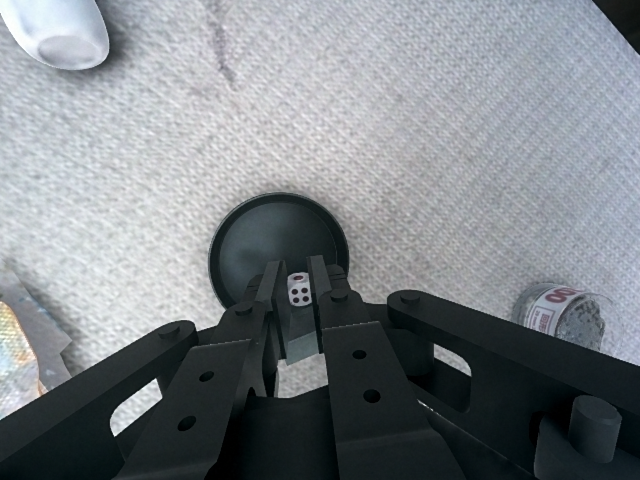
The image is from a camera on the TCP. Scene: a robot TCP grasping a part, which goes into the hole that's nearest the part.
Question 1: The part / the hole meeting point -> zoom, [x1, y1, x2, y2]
[250, 280, 350, 380]
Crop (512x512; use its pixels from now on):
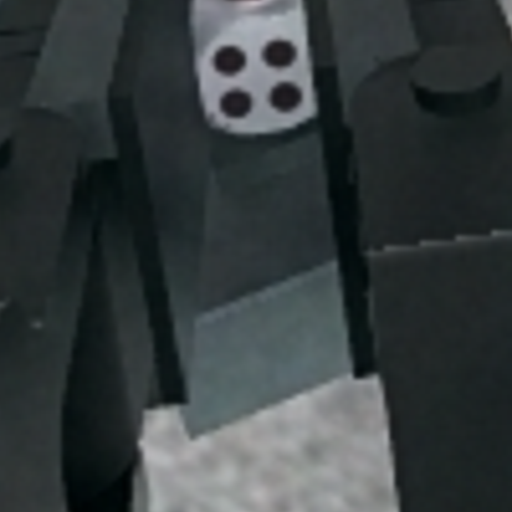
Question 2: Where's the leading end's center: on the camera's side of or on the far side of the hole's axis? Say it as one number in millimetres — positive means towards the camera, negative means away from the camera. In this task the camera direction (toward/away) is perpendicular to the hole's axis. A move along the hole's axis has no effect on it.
0
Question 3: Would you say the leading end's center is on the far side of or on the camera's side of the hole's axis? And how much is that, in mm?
0 mm
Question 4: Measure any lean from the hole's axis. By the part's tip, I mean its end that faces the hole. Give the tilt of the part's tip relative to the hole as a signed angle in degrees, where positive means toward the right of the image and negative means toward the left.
-7°
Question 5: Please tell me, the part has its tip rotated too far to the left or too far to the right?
Too far to the left.
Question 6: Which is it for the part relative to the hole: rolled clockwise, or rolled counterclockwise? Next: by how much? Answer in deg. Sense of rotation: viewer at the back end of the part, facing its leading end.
Clockwise, 13°
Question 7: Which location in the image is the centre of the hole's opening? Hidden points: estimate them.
(275, 128)
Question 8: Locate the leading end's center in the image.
(264, 100)
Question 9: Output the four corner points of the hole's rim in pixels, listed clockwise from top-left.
(192, 116), (322, 66), (364, 140), (222, 196)
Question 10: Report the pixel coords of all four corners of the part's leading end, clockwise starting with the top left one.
(203, 76), (323, 59), (330, 126), (201, 144)
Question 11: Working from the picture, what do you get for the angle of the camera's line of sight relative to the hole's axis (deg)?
55°
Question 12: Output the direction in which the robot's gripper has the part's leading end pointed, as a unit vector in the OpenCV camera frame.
[0.11, 0.93, 0.35]
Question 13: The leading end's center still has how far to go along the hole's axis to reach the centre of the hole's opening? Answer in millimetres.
3 mm
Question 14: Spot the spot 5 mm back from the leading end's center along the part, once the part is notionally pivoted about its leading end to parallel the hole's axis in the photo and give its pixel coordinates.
(250, 53)
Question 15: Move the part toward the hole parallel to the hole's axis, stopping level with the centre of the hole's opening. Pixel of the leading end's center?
(273, 127)
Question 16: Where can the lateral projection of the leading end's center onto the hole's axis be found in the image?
(266, 100)
